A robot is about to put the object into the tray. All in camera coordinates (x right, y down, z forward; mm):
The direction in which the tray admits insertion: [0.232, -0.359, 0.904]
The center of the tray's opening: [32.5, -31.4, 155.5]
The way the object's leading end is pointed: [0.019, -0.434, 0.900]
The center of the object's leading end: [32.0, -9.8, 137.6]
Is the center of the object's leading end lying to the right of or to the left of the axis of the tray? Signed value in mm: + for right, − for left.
5
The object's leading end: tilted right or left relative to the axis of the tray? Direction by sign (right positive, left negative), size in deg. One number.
-12
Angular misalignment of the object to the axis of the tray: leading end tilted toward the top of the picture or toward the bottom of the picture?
Up
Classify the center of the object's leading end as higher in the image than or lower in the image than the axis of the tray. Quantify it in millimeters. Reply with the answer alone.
14 mm lower
